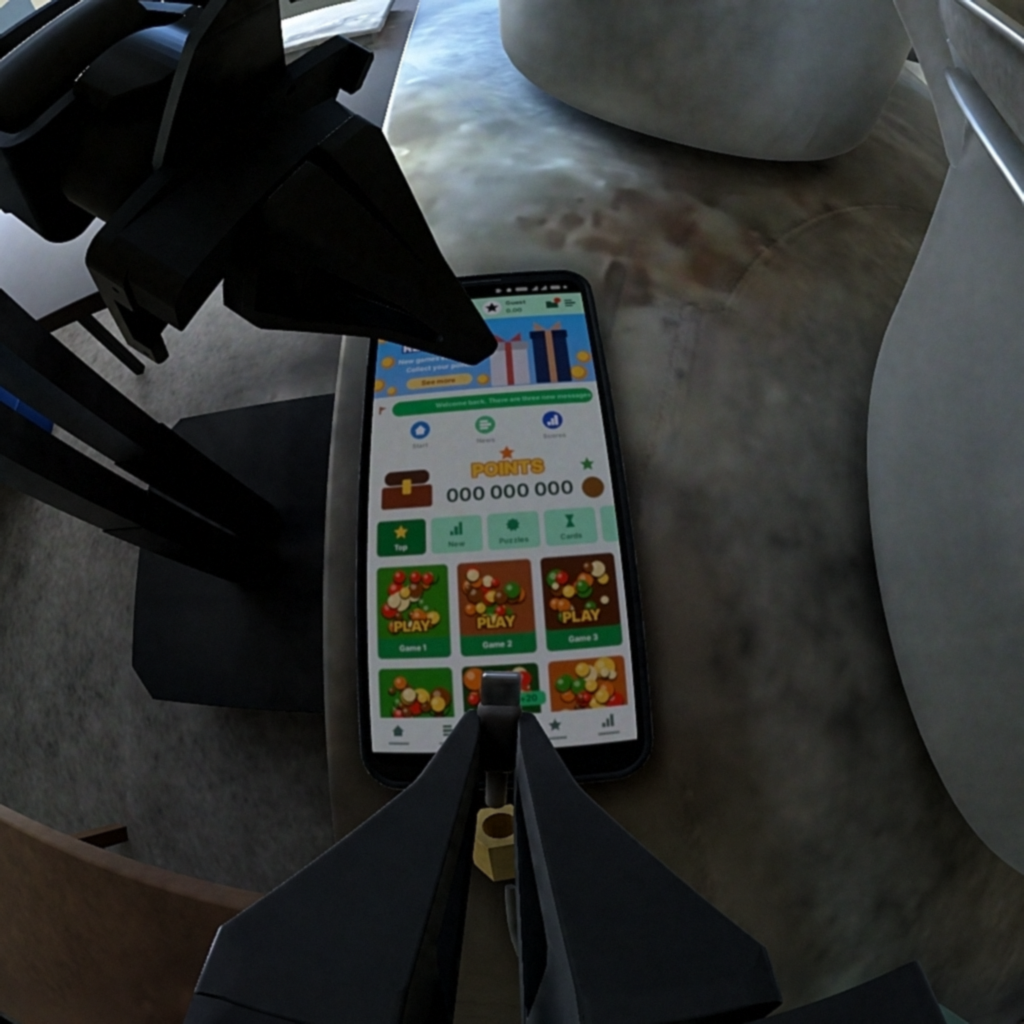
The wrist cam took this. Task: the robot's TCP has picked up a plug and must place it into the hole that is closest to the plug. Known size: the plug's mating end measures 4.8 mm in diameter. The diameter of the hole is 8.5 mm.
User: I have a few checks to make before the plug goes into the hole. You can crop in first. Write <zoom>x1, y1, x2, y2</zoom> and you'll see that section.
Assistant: <zoom>410, 640, 610, 840</zoom>
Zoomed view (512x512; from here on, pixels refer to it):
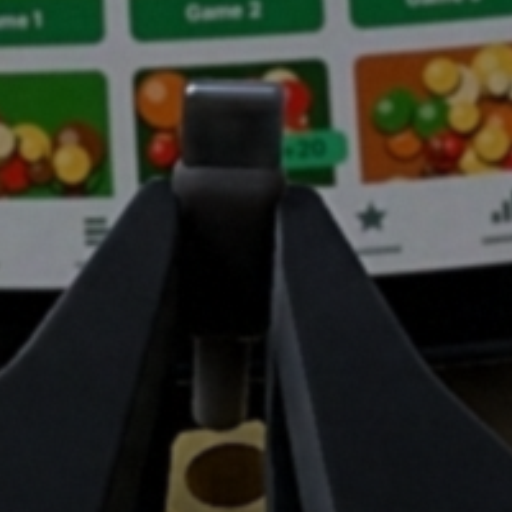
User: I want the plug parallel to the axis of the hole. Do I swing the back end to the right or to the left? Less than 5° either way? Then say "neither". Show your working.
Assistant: Leading end at (219, 413)
30 mm back along its center line: (231, 157)
If it were straight, that would be at (185, 157)
The difference has a component of 45.9 px to the right
At about 12.59 px/mm, that's 45.9 / 12.59 = 3.6 mm
Its back end leans asin(3.6 / 30) = 7° that way, so its leading end points to the left
So: Left
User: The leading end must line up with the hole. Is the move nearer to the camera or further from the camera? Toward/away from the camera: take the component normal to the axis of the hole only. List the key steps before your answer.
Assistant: Leading end at (219, 413), hole at (230, 474)
Gap along the axis ≈ 5.8 mm
Pushed straight in, it lands at (225, 453)
Its miss has a component of 21.5 px further from the camera
Scale that way ≈ 7.56 px/mm
Offset = 21.5 / 7.56 = 2.8 mm
So: Nearer
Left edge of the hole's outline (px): (184, 480)
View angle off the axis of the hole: 41°
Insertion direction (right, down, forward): [0.08, 0.97, 0.23]
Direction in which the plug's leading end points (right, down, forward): [-0.05, 0.97, 0.24]
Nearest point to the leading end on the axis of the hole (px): (224, 435)
